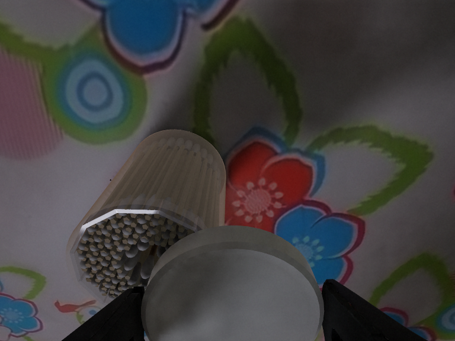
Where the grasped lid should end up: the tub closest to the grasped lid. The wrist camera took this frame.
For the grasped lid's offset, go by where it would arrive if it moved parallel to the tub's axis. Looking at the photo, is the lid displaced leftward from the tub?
No

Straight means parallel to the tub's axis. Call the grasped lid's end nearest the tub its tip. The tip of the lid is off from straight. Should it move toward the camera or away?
toward
